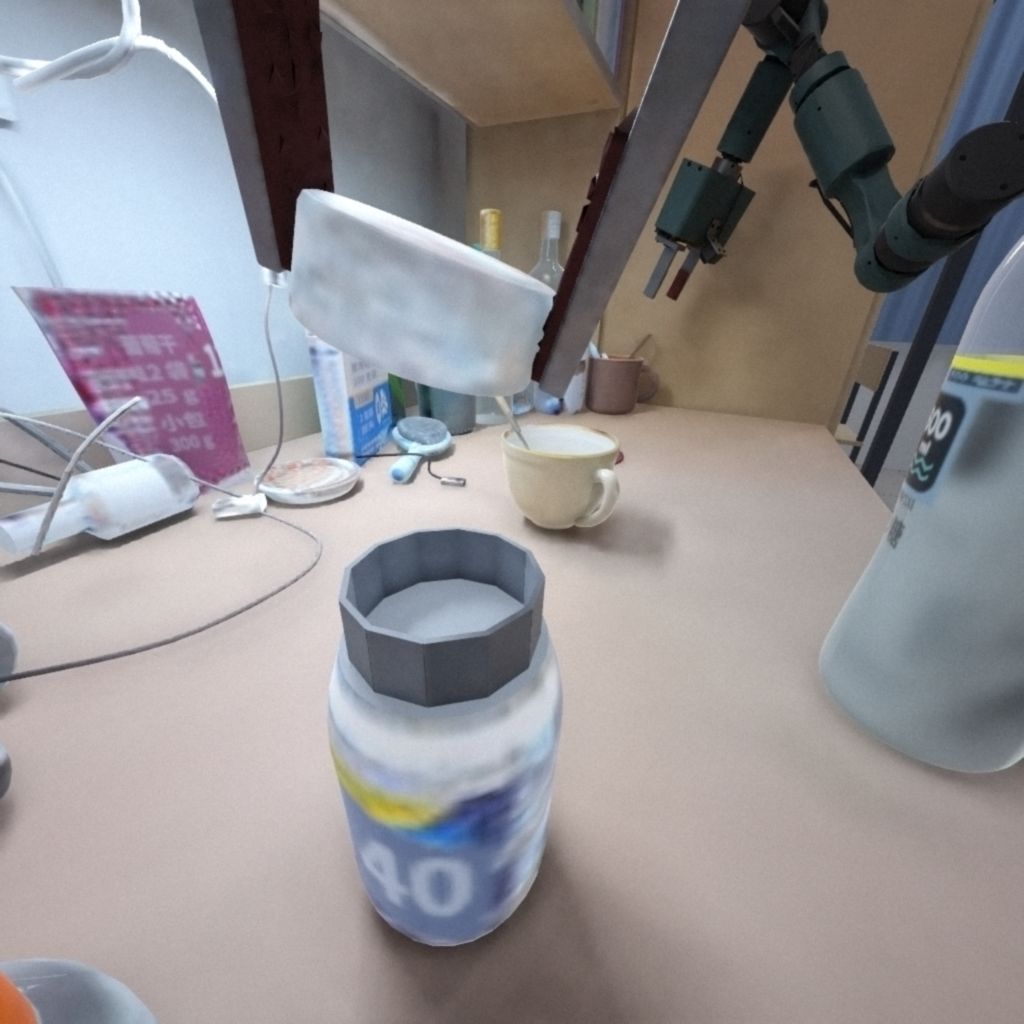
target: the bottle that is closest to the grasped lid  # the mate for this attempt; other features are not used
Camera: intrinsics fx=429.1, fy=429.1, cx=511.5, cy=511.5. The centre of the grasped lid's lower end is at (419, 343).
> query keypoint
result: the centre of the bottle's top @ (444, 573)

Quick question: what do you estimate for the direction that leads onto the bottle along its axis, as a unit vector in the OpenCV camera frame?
[-0.03, 0.90, 0.43]
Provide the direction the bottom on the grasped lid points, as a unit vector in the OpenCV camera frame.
[-0.36, 0.78, 0.51]
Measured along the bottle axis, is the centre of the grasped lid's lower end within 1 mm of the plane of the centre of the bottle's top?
no
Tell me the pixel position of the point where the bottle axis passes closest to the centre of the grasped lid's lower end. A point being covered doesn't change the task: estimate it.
(435, 353)
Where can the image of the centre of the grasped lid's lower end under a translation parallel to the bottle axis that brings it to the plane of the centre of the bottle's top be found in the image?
(429, 531)
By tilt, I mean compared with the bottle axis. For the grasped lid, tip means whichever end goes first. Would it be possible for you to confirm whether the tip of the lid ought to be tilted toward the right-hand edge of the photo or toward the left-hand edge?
It ought to be tilted toward the right-hand edge.
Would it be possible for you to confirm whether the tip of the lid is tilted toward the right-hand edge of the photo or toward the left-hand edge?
It is tilted toward the left-hand edge.
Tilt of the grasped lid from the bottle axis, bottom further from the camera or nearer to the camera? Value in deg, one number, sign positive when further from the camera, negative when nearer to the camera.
11
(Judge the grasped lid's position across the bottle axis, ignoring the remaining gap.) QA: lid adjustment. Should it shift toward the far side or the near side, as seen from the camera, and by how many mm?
Near side, 20.4 mm
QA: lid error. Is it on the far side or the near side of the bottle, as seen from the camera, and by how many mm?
Far side, 20.4 mm
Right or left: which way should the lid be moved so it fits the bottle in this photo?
right
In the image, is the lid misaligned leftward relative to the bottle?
Yes
